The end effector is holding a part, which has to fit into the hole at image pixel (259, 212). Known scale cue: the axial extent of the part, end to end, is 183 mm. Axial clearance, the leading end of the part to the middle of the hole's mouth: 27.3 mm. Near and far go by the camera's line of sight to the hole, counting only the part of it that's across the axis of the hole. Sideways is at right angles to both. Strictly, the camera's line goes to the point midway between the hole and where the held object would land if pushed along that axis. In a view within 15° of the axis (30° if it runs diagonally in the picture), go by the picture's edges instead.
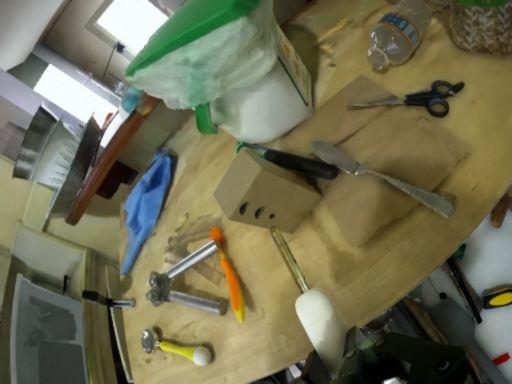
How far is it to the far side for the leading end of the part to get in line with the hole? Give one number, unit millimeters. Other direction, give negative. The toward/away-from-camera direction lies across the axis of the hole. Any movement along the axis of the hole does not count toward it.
8.2

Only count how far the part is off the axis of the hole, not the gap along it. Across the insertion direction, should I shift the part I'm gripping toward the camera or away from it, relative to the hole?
I should shift it away from the camera.

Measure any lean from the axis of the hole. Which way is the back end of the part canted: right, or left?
It's canted left.

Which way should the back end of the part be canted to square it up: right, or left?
It should be canted right.

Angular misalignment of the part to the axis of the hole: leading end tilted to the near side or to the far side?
near side

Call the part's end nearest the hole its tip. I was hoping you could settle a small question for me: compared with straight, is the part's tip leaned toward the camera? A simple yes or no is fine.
Yes
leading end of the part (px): [270, 225]
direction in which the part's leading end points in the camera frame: [-0.38, -0.67, 0.63]
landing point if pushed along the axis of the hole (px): [256, 207]
